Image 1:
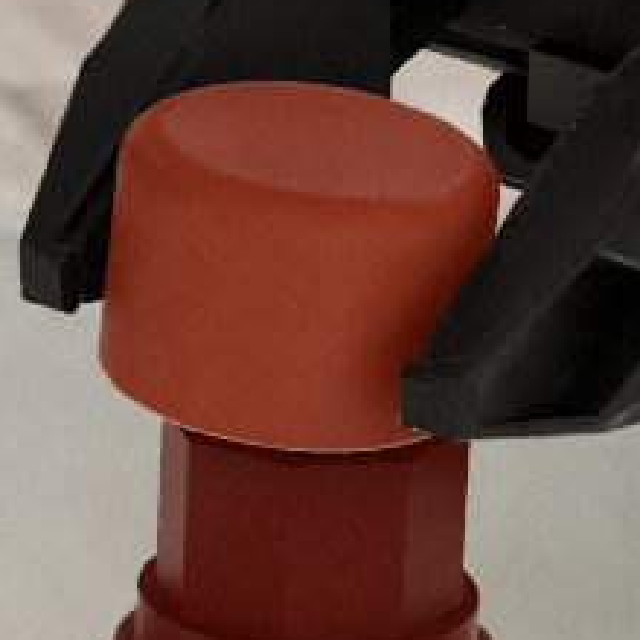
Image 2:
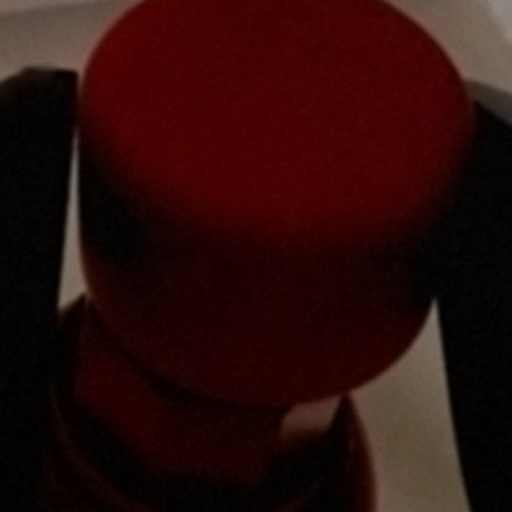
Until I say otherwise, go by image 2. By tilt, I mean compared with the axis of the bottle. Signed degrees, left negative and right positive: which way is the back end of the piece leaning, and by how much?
-5°

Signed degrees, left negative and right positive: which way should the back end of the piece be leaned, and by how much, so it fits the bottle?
+5°

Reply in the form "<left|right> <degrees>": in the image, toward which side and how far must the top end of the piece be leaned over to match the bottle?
right 5

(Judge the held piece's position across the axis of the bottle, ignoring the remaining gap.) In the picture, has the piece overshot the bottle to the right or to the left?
It has overshot to the right.

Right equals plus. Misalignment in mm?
2 mm

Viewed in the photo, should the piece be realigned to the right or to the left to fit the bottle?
Left

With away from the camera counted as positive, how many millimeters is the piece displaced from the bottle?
2 mm

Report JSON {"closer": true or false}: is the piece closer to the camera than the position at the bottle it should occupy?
{"closer": false}

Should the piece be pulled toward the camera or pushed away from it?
pulled
